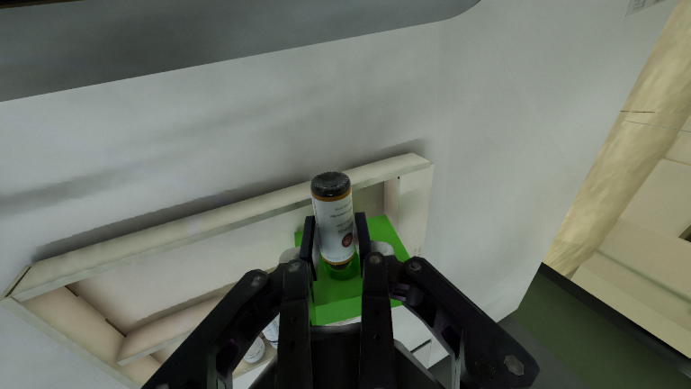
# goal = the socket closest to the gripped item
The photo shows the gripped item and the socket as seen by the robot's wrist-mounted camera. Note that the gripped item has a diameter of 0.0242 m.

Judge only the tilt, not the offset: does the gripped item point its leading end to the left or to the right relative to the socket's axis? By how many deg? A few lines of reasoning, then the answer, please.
Leading end at (339, 261)
50 mm back along its center line: (333, 207)
If it were straight, that would be at (331, 207)
The difference has a component of 1.7 px to the right
At about 1.6 px/mm, that's 1.7 / 1.6 = 1.1 mm
Its tail end leans asin(1.1 / 50) = 1° that way, so its leading end points to the left
=> left, 1 deg
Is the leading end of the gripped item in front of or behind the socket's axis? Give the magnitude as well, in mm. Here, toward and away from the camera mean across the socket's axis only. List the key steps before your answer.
Leading end at (339, 261), socket at (343, 264)
Gap along the axis ≈ 4.3 mm
Pushed straight in, it lands at (339, 265)
Its miss has a component of 0.6 px toward the viewer
Scale that way ≈ 1.06 px/mm
Offset = 0.6 / 1.06 = 0.6 mm
=> in front, 0.6 mm
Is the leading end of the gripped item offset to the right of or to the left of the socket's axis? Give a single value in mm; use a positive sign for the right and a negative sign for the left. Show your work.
Leading end at (339, 261), socket at (343, 264)
Gap along the axis ≈ 4.3 mm
Pushed straight in, it lands at (339, 265)
Its miss has a component of 3.7 px to the left
Scale that way ≈ 1.33 px/mm
Offset = 3.7 / 1.33 = 2.8 mm
=> -2.8
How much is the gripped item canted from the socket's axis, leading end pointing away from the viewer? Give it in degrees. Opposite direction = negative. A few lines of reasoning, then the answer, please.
If it were straight, the gripped item would be seen about 41° from end-on
It's seen about 41° from end-on
Its tail end leans 41 - 41 = 0°
=> 0
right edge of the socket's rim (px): (362, 261)
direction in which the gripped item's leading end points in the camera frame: [0.06, 0.83, 0.55]
